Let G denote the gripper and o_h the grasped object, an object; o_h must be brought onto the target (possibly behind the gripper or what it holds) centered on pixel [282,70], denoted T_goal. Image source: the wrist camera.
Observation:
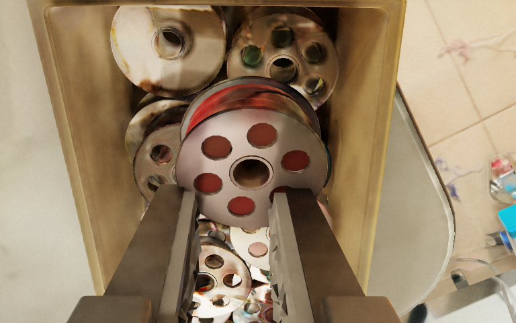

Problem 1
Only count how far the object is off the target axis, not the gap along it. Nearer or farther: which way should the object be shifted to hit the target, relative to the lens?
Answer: Nearer
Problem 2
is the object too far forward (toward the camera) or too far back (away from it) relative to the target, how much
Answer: too far back, 2.8 mm
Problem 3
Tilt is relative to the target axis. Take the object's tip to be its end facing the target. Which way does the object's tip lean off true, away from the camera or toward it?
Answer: Toward
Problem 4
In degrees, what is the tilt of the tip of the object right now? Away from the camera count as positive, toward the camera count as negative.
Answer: -6°
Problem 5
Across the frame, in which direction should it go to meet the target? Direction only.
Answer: right
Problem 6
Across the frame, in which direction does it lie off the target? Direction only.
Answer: left
